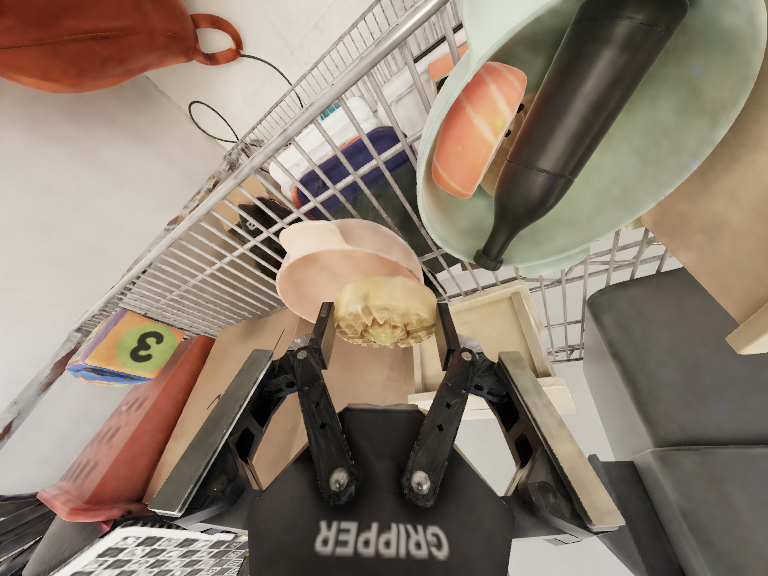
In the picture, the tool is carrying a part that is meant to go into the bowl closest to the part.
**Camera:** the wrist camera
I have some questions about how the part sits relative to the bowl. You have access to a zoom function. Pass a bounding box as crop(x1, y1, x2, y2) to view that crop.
crop(200, 100, 600, 500)
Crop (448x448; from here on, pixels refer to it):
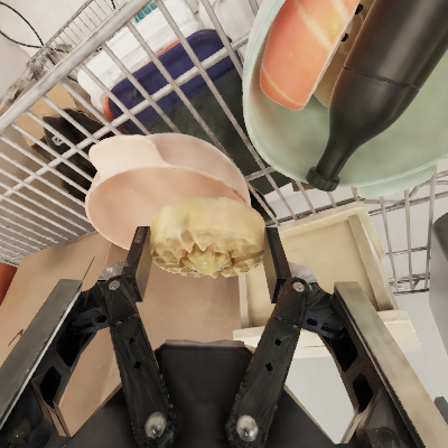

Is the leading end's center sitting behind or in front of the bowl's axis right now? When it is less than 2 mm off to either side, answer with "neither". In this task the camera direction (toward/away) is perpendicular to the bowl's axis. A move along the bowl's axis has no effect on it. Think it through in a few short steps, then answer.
Leading end at (207, 227), bowl at (170, 224)
Gap along the axis ≈ 11.5 mm
Pushed straight in, it lands at (208, 213)
Its miss has a component of 14.0 px toward the viewer
Scale that way ≈ 0.79 px/mm
Offset = 14.0 / 0.79 = 17.7 mm
Answer: in front

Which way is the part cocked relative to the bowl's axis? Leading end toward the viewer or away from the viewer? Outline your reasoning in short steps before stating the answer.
Leading end at (207, 227)
30 mm back along its center line: (206, 271)
If it were straight, that would be at (206, 270)
The difference has a component of 0.7 px away from the viewer
At about 0.7 px/mm, that's 0.7 / 0.7 = 1.0 mm
Its back end leans asin(1.0 / 30) = 2° that way, so its leading end points toward the viewer
Answer: toward

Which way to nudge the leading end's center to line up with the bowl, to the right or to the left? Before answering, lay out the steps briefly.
Leading end at (207, 227), bowl at (170, 224)
Gap along the axis ≈ 11.5 mm
Pushed straight in, it lands at (208, 213)
Its miss has a component of 36.3 px to the right
Scale that way ≈ 1.42 px/mm
Offset = 36.3 / 1.42 = 25.6 mm
Answer: left
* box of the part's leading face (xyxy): [152, 194, 264, 250]
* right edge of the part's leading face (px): (261, 231)
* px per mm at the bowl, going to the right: 1.4
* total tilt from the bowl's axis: 2 degrees
